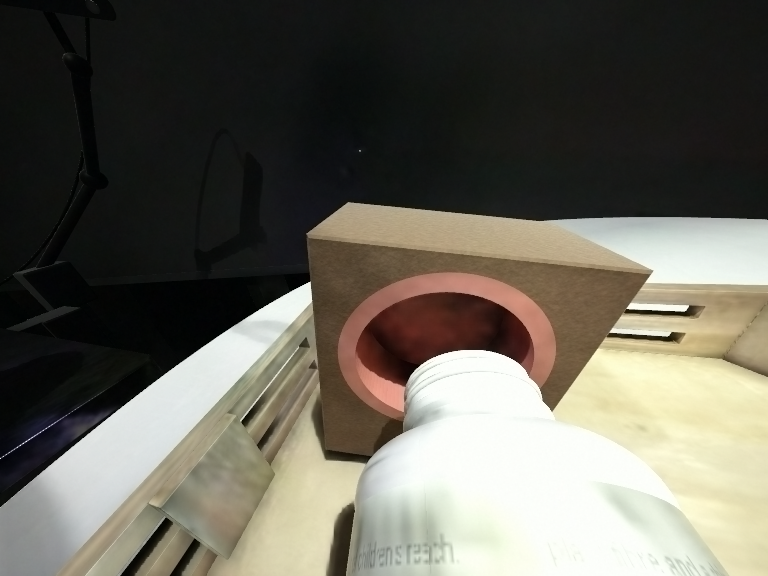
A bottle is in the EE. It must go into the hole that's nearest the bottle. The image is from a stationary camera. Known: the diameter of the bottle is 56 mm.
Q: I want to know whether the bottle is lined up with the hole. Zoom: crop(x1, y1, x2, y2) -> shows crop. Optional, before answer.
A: crop(260, 186, 650, 576)
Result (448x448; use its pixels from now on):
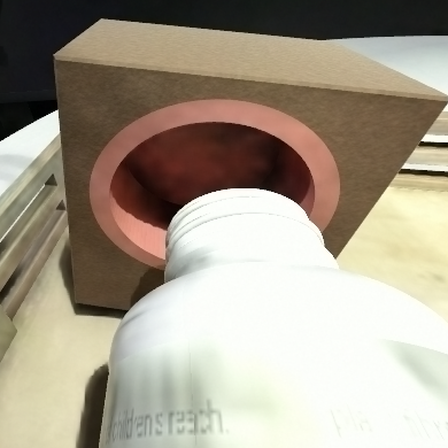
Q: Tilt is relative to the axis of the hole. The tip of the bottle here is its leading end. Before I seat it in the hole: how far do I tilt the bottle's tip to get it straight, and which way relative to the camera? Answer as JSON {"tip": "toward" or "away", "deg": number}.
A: {"tip": "away", "deg": 4}
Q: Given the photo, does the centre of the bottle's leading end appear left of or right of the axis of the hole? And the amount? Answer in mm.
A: Right, 6.3 mm
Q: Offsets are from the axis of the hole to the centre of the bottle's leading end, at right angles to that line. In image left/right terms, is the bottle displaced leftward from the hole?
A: No
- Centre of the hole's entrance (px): (206, 207)
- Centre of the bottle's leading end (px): (236, 233)
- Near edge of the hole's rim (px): (188, 124)
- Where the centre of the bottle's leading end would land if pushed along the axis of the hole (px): (230, 209)
